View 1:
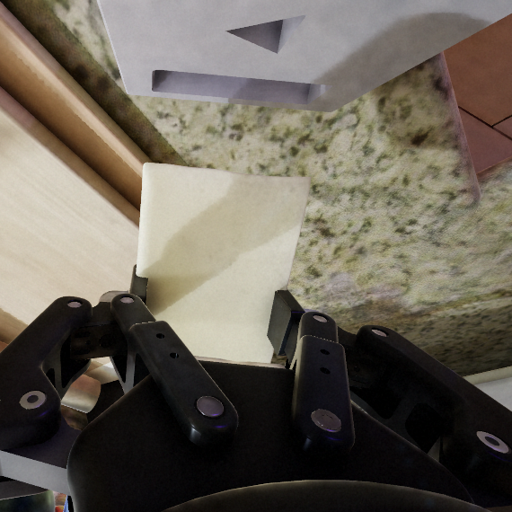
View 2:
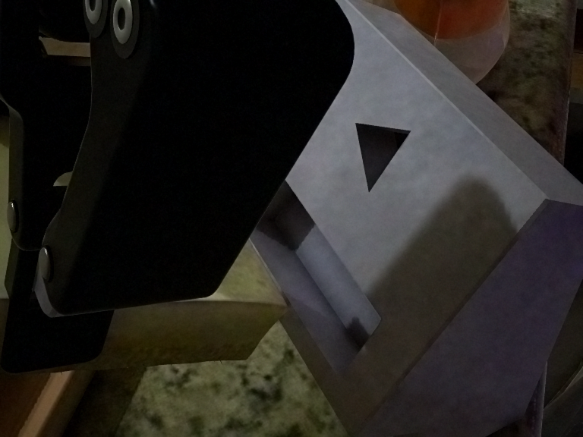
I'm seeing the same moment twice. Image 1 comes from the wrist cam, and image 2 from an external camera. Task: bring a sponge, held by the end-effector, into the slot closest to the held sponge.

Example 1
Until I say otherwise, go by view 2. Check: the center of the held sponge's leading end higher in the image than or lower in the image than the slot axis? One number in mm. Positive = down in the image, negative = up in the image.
-4.4
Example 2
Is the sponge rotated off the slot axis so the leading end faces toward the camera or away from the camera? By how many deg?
0°
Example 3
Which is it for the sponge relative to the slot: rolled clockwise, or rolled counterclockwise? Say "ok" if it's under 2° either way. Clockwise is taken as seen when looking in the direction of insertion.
ok
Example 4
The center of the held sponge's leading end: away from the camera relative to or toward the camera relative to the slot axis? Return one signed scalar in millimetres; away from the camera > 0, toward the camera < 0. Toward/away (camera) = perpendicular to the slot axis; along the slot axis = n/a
-2.5
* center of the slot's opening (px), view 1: [235, 88]
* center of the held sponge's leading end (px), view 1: [222, 171]
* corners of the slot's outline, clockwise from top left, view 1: [150, 69], [336, 84], [307, 104], [152, 91]
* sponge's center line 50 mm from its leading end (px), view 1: [207, 280]
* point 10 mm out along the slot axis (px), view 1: [231, 113]
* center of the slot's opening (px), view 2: [302, 261]
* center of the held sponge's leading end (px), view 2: [218, 240]
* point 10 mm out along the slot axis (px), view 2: [277, 260]
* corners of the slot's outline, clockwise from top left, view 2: [270, 159], [384, 318], [338, 379], [236, 217]
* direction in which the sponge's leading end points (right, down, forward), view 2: [0.76, 0.07, 0.65]
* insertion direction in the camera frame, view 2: [0.75, 0.09, 0.65]
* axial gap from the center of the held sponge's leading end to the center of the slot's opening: 34.4 mm
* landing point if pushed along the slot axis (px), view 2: [308, 248]
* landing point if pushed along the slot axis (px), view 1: [235, 83]
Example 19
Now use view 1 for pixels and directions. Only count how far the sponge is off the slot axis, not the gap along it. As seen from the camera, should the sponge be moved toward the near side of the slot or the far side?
far
